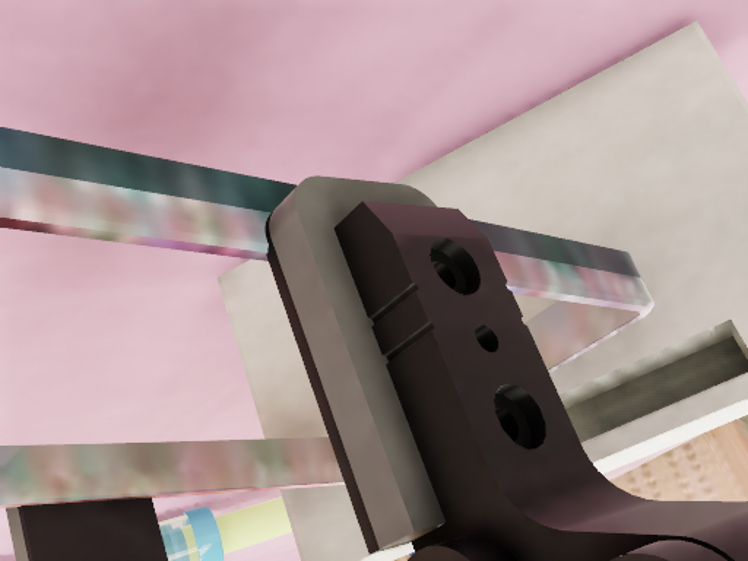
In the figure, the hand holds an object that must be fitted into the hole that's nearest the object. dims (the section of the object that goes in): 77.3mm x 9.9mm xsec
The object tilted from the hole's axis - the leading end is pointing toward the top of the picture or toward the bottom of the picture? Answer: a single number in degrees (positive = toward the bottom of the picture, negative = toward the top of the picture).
-4
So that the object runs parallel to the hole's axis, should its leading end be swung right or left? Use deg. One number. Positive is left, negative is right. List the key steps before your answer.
Leading end at (484, 384)
50 mm back along its center line: (260, 371)
If it were straight, that would be at (381, 330)
The difference has a component of 137.2 px left
At about 6.39 px/mm, that's 137.2 / 6.39 = 21.5 mm
Its tail end leans asin(21.5 / 50) = 25° that way, so its leading end points right
Answer: 25
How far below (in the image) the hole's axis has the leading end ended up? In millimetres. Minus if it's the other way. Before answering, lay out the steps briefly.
Leading end at (484, 384), hole at (560, 422)
Gap along the axis ≈ 25.9 mm
Pushed straight in, it lands at (518, 402)
Its miss has a component of 22.4 px toward the top of the picture
Scale that way ≈ 4.83 px/mm
Offset = 22.4 / 4.83 = 4.6 mm
Answer: -4.6
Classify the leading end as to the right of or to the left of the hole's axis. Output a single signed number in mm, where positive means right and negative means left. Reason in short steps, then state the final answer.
Leading end at (484, 384), hole at (560, 422)
Gap along the axis ≈ 25.9 mm
Pushed straight in, it lands at (518, 402)
Its miss has a component of 41.4 px left
Scale that way ≈ 4.77 px/mm
Offset = 41.4 / 4.77 = 8.7 mm
Answer: -8.7
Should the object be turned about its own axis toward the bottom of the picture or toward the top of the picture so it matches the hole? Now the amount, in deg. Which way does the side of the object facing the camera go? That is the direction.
up, 1°
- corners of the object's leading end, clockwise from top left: (354, 439), (636, 255), (661, 309), (366, 484)
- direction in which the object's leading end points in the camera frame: [0.74, 0.11, 0.66]
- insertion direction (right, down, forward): [0.39, 0.25, 0.89]
